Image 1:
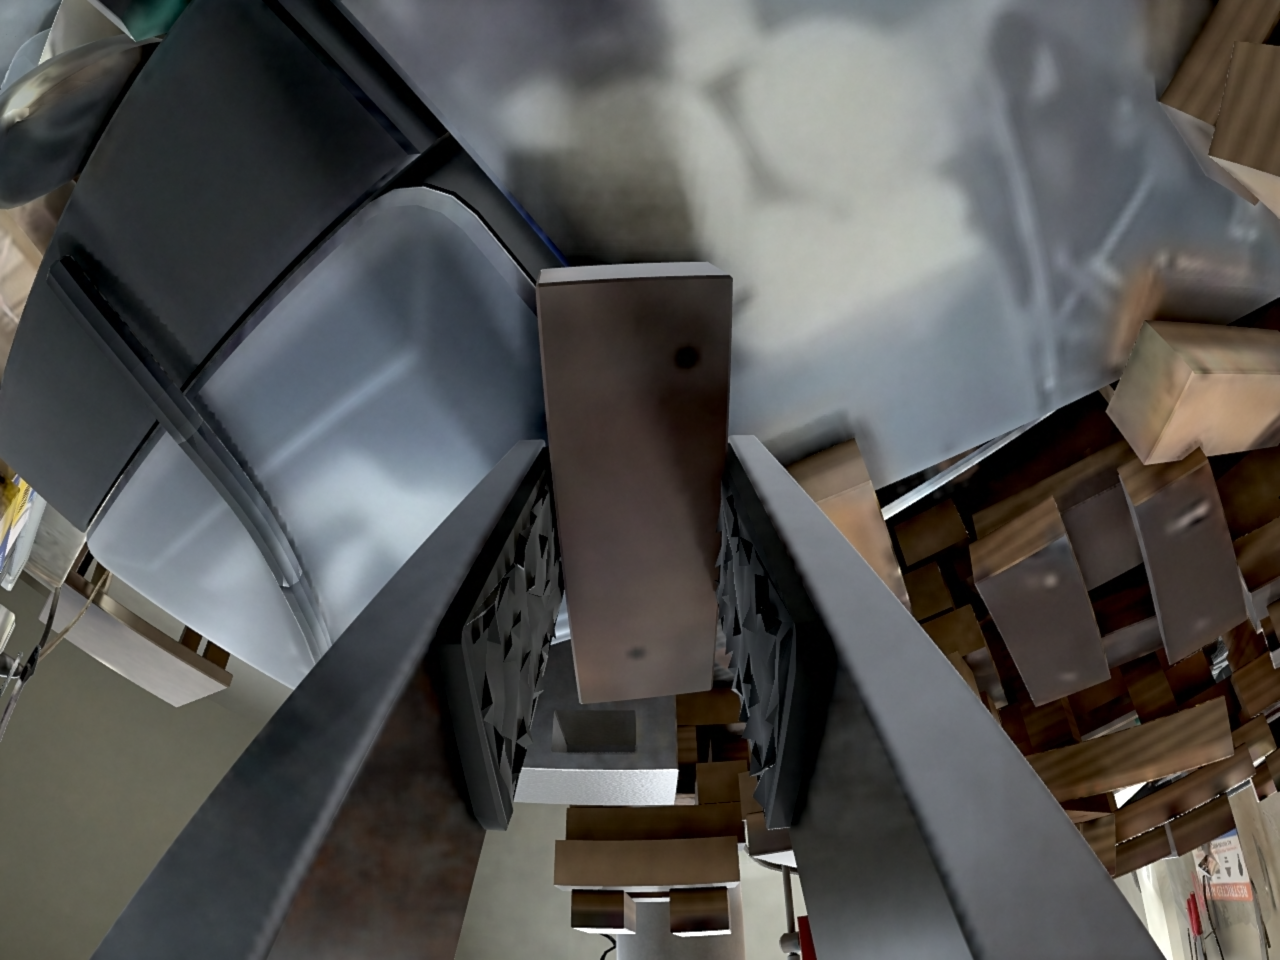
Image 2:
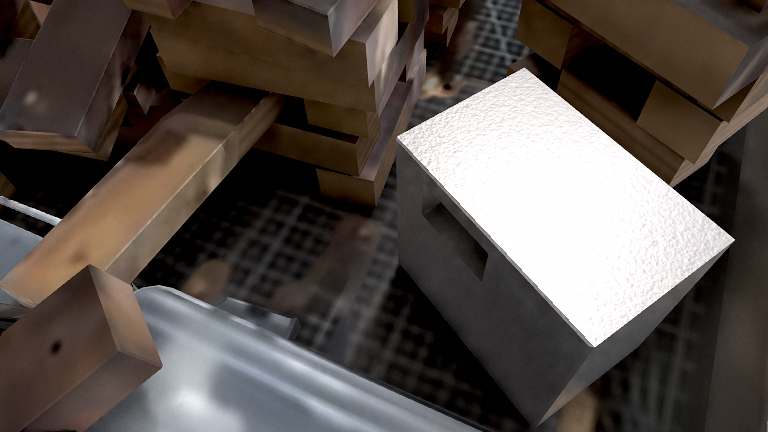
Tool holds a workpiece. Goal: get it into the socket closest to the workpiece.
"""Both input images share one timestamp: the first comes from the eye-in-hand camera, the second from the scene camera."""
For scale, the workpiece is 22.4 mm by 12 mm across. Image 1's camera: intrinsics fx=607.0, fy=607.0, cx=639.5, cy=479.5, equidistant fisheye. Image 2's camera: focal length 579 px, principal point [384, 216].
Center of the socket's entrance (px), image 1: [594, 731]
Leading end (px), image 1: [642, 673]
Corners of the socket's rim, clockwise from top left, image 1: [554, 709], [636, 710], [636, 753], [551, 752]
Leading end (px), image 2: [126, 313]
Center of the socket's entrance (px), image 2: [452, 232]
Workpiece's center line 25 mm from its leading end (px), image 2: [21, 397]
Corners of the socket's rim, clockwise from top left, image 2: [423, 182], [488, 253], [481, 282], [421, 214]
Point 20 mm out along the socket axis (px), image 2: [382, 276]
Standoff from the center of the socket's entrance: 68.7 mm
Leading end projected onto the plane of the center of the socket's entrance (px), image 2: [416, 151]
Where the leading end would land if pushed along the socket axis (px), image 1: [646, 781]
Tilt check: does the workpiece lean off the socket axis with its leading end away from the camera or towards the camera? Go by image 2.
Towards
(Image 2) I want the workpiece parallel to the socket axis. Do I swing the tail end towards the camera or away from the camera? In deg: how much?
Towards, 15°
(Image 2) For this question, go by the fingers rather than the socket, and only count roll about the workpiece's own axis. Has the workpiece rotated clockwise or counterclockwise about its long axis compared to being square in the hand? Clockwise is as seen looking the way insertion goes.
Counterclockwise
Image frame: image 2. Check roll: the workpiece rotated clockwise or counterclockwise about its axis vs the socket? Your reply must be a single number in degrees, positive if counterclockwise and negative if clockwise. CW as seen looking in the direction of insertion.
7
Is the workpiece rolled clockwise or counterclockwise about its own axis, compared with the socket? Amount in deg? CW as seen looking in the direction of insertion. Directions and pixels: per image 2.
Counterclockwise, 7°
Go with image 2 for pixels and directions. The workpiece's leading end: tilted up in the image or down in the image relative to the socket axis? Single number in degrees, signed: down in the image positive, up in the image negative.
-8
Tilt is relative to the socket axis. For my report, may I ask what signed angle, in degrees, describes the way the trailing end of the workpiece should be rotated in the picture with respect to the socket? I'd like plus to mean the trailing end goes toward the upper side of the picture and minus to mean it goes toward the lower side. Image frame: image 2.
+8°
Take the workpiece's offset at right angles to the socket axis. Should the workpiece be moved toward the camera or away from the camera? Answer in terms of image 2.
away from the camera
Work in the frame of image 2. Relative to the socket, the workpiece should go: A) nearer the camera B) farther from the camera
B
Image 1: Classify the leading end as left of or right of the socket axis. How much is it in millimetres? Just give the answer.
Right, 12.1 mm
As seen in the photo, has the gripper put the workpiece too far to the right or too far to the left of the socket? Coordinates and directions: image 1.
It has put it too far to the right.
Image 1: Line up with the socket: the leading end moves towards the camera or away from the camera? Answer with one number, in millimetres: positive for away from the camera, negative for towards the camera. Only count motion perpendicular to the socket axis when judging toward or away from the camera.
17.3
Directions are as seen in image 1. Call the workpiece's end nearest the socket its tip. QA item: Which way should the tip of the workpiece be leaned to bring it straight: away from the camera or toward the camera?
The tip should be leaned 17° away from the camera.
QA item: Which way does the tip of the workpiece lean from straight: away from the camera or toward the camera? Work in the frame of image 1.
The tip leans 17° toward the camera.
